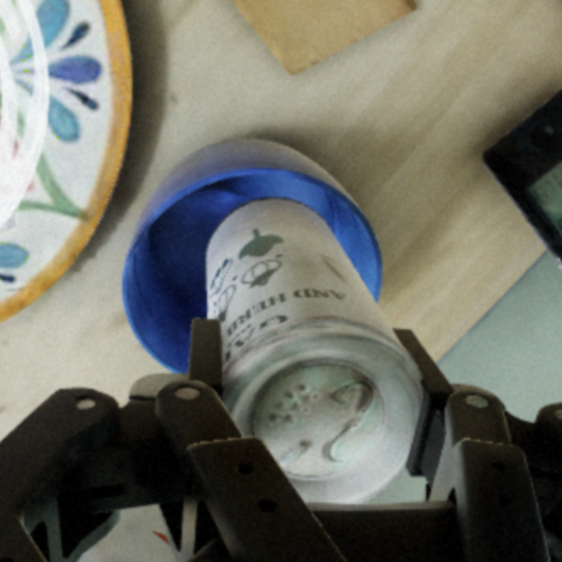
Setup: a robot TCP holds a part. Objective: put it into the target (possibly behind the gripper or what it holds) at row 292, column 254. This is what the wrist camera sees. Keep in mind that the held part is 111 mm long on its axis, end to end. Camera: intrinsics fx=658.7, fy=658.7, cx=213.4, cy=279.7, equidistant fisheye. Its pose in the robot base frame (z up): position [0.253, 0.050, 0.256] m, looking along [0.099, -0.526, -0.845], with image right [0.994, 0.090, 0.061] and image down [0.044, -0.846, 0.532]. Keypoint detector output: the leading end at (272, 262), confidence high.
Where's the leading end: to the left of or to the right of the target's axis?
Right
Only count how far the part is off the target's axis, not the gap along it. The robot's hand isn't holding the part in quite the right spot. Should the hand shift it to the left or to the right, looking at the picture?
It should shift it to the left.
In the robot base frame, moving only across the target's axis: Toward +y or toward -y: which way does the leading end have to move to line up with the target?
-y
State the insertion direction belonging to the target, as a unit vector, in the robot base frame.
[0.00, 0.00, -1.00]
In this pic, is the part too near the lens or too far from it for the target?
Too near
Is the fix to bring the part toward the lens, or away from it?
Away from the lens, 21.8 mm.
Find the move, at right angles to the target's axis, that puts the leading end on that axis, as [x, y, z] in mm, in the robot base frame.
[-2.0, -23.7, 0.0]
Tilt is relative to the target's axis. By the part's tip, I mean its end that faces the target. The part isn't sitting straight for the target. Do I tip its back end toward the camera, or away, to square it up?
Away
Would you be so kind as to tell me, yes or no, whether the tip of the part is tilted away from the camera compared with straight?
Yes
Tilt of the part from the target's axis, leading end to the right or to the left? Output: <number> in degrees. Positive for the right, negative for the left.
0
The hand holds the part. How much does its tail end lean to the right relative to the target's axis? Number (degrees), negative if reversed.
0
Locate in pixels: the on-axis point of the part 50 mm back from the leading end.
(288, 319)
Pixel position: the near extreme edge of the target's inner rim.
(226, 178)
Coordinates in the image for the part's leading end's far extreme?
(286, 322)
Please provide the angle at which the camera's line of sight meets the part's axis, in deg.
21°
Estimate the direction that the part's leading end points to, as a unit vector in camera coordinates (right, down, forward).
[-0.01, -0.37, 0.93]
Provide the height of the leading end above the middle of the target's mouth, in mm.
15.9 mm
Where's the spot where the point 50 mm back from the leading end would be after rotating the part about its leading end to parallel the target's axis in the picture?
(294, 345)
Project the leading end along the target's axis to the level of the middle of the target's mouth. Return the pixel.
(267, 241)
